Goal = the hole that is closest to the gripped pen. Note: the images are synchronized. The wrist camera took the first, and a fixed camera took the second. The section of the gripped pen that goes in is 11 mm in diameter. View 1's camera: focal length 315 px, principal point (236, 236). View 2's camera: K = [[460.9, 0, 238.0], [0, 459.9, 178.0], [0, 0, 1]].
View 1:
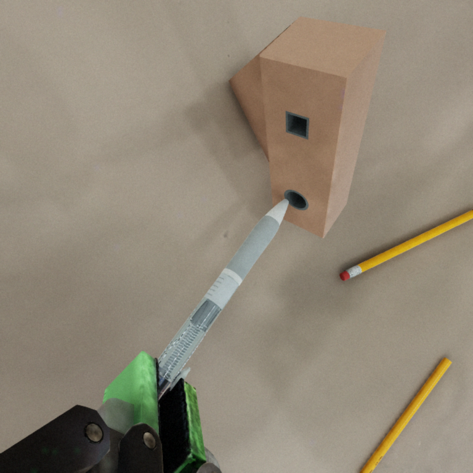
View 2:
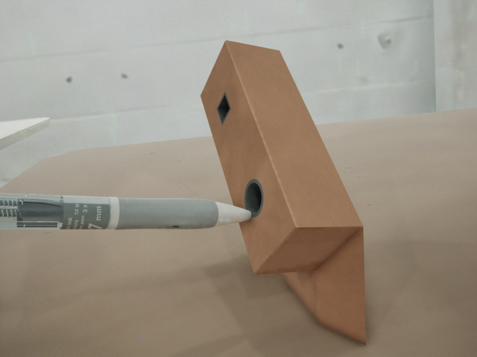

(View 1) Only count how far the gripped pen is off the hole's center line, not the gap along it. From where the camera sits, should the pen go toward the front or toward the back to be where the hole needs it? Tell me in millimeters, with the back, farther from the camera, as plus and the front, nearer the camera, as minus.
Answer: -5.8 mm
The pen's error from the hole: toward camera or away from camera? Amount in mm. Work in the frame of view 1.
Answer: Away from camera, 5.8 mm.
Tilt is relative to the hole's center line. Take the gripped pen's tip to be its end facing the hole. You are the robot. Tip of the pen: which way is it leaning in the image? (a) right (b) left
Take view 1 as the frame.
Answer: b
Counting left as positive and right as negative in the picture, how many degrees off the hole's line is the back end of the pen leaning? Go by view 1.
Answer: -2°
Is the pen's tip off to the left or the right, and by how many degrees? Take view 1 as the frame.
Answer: The left, 2°
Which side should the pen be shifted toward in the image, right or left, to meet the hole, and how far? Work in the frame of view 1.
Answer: Right, 3.9 mm
